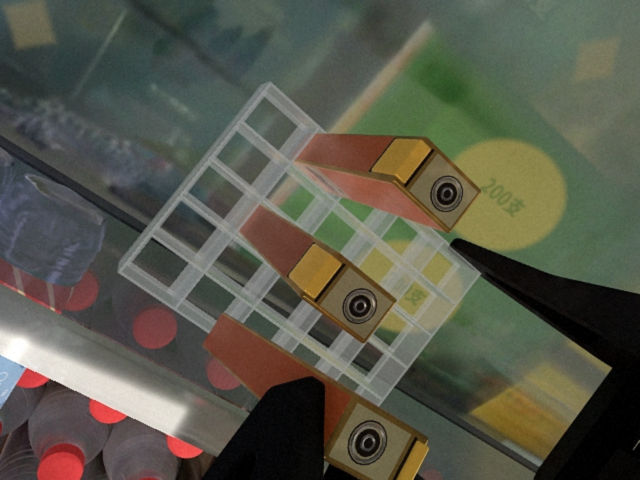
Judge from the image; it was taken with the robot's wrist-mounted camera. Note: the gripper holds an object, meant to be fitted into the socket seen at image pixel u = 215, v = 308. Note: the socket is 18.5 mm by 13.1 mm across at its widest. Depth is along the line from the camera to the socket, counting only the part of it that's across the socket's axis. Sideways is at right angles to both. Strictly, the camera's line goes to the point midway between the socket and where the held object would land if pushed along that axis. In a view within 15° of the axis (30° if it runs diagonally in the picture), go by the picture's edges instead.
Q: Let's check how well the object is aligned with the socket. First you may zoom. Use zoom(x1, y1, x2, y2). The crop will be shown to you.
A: zoom(100, 210, 370, 480)
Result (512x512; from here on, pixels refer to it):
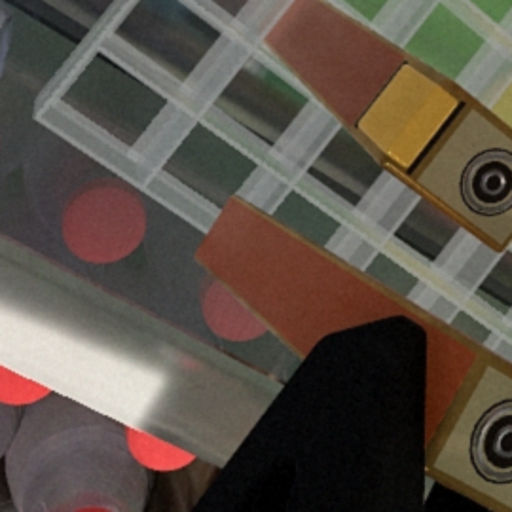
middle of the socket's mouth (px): [218, 187]
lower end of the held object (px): [258, 251]
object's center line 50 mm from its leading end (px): [385, 346]
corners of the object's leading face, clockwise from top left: [231, 191], [322, 246], [284, 309], [190, 257]
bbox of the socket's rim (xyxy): [146, 122, 288, 249]
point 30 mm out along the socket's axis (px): [247, 254]
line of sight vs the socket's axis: 19°
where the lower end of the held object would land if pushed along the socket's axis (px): [247, 226]
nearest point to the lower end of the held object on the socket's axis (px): [228, 209]

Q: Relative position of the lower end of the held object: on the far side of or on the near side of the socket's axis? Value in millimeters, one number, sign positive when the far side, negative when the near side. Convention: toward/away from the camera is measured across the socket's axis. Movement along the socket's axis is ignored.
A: 8.3

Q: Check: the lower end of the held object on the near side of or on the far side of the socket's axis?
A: far side

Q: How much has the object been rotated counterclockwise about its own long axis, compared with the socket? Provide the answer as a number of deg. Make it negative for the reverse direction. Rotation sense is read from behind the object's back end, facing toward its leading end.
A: 3

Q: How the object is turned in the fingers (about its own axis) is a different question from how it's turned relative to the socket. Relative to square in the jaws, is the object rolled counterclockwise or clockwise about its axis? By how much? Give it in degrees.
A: counterclockwise, 1°

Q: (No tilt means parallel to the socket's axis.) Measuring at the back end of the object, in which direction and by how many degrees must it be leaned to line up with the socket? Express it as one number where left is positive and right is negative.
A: +10°

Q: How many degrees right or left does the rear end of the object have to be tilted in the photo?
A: 10° left.

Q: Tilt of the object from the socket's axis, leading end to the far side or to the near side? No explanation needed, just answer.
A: far side

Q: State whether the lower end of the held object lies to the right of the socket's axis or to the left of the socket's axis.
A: right

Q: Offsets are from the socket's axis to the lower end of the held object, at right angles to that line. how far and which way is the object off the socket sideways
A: 1.6 mm right
